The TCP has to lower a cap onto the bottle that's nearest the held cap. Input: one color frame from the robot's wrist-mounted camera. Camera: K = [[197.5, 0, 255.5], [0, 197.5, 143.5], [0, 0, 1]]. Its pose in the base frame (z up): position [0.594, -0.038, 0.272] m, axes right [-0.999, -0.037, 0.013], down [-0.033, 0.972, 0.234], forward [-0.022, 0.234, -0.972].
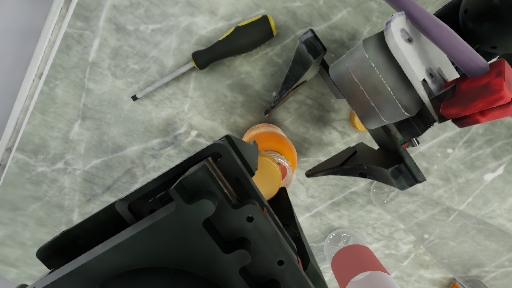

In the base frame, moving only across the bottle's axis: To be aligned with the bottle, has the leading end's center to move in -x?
Yes
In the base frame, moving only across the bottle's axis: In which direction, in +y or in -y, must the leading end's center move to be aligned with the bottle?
+y
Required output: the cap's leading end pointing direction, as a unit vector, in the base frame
[0.03, 0.03, -1.00]
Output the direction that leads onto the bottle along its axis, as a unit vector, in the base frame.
[0.00, 0.00, -1.00]
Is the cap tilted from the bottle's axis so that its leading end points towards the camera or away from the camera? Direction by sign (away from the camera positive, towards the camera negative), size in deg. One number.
+1
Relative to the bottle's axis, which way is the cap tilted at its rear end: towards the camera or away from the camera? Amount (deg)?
Towards, 1°
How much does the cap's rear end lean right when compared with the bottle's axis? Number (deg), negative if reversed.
+2
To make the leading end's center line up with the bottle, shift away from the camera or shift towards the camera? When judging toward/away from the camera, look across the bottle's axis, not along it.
Away
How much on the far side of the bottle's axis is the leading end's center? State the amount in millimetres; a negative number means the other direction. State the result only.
-8.2
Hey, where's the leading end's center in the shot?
[255, 173]
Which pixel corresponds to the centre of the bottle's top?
[271, 178]
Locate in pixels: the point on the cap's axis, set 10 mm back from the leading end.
[255, 178]
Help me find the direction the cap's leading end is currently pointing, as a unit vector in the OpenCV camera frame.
[-0.05, -0.20, 0.98]
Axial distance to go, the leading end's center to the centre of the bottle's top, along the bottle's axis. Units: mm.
4.6 mm
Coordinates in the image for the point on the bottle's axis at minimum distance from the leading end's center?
[272, 181]
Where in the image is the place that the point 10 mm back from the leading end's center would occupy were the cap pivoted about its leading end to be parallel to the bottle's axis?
[255, 178]
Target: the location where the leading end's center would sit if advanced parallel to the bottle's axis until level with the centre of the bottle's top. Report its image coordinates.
[255, 171]
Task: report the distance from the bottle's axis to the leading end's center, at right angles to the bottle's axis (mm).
15.6 mm
